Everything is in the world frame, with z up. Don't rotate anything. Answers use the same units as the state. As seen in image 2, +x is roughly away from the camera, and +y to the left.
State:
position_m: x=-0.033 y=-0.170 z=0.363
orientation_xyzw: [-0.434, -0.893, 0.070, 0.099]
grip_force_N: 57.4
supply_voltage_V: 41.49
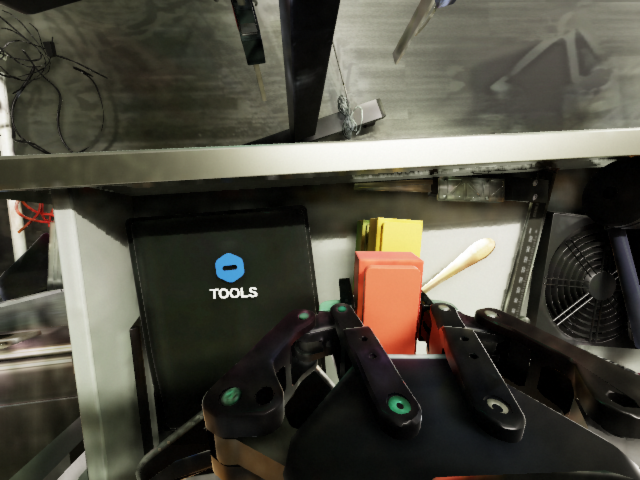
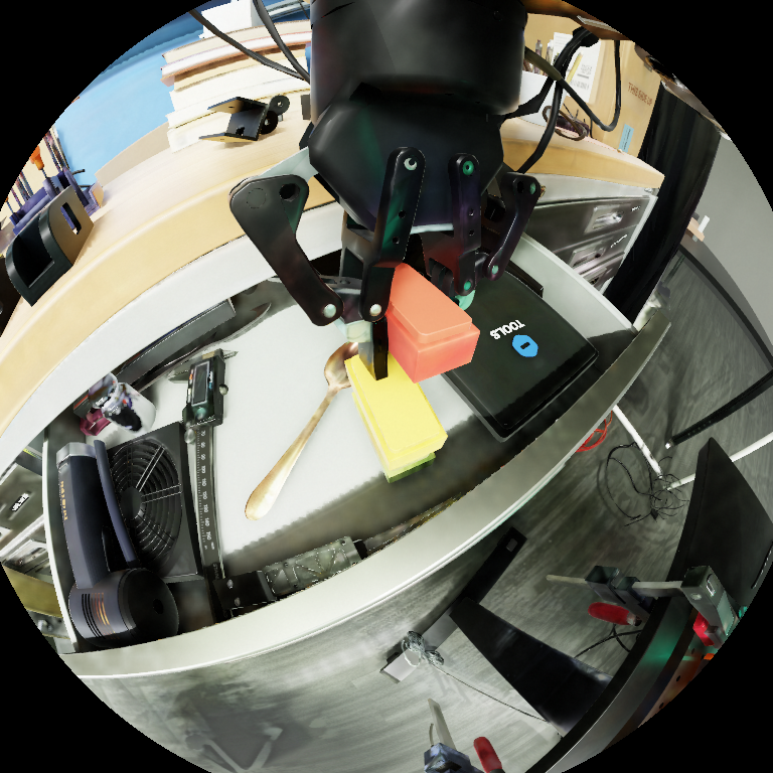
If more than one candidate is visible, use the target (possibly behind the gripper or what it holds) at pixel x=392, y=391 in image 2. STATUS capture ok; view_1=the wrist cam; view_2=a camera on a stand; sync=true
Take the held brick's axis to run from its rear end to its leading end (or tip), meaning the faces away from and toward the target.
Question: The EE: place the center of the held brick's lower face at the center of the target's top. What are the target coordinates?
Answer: x=-0.060 y=-0.166 z=0.346

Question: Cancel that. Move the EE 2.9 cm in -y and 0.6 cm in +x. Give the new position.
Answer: x=-0.027 y=-0.199 z=0.363
